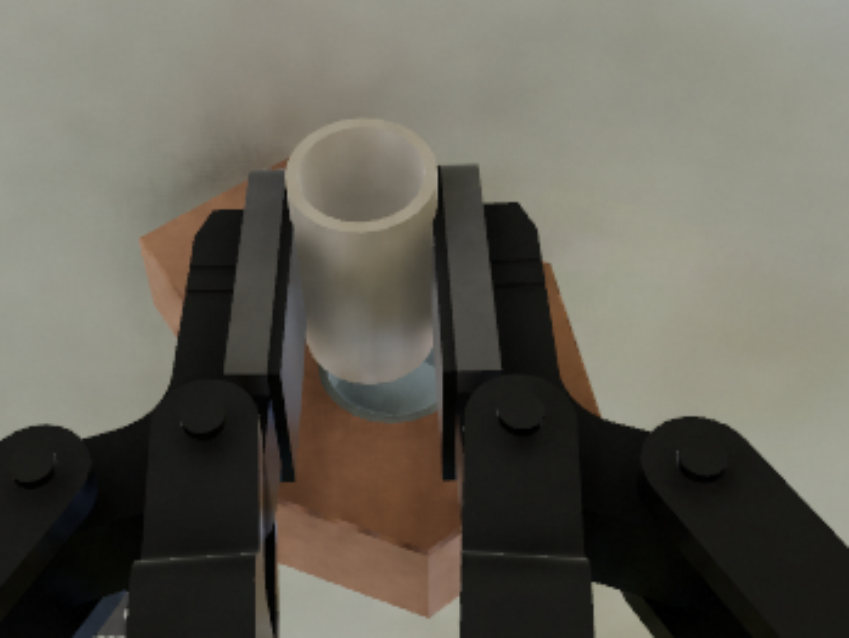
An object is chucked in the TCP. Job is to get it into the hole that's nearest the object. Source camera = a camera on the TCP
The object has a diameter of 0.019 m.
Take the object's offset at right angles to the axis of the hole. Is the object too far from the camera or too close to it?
Too close to the camera, by 5.3 mm.
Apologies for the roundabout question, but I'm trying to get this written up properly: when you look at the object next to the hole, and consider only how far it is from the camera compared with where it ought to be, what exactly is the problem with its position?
It's too close to the camera
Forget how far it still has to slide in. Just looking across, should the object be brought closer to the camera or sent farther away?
farther away
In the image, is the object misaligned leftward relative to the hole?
Yes
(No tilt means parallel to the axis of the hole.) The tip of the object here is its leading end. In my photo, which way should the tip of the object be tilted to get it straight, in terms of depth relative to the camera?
Toward the camera
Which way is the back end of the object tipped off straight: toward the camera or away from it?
The back end is tipped toward the camera.
